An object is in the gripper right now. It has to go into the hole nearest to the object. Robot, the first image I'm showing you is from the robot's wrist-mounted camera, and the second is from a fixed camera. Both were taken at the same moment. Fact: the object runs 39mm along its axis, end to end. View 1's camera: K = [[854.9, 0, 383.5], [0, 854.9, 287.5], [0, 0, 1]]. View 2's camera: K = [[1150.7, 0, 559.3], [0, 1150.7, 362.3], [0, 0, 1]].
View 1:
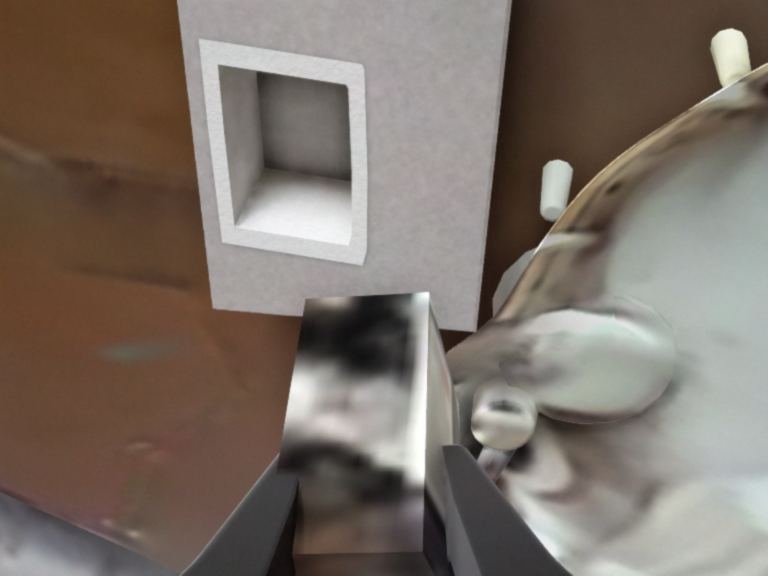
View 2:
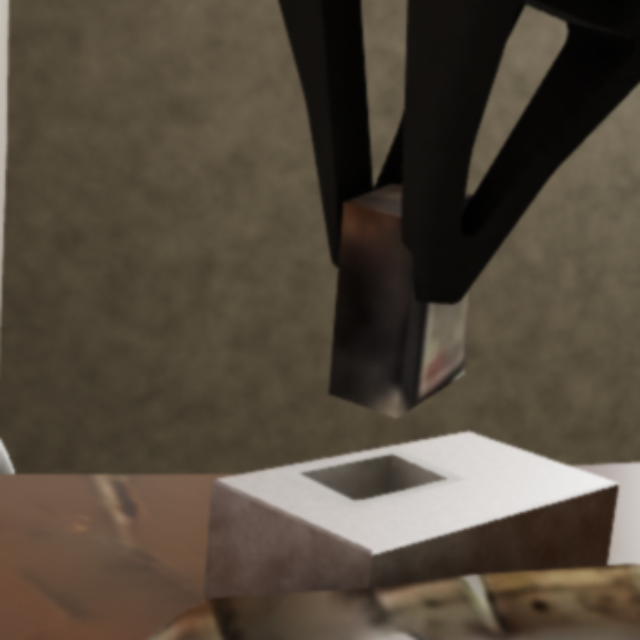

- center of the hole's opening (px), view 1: (288, 160)
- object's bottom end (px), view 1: (387, 354)
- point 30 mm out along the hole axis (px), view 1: (245, 255)
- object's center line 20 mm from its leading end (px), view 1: (381, 469)
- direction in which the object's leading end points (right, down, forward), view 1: [0.04, -0.72, 0.69]
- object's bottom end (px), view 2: (398, 383)
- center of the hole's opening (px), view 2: (375, 476)
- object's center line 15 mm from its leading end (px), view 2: (400, 316)
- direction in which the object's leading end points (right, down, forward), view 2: [-0.07, 0.92, 0.39]
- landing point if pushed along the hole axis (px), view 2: (385, 514)
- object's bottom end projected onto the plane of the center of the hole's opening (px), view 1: (404, 252)
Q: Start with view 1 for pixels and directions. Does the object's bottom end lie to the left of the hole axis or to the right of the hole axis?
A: right
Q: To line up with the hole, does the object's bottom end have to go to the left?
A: yes
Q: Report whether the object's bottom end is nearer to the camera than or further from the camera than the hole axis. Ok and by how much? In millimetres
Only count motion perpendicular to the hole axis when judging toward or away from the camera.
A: 11.0 mm further
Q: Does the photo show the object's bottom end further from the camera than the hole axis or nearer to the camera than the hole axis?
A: further
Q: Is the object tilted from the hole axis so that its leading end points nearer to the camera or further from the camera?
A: nearer
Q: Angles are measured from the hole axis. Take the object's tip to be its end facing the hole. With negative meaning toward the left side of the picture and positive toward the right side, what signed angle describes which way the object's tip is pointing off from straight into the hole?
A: -7°
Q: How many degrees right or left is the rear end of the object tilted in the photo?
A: 7° right.
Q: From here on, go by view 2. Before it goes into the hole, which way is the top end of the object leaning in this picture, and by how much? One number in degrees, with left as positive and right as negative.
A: 4°
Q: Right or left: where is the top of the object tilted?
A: left
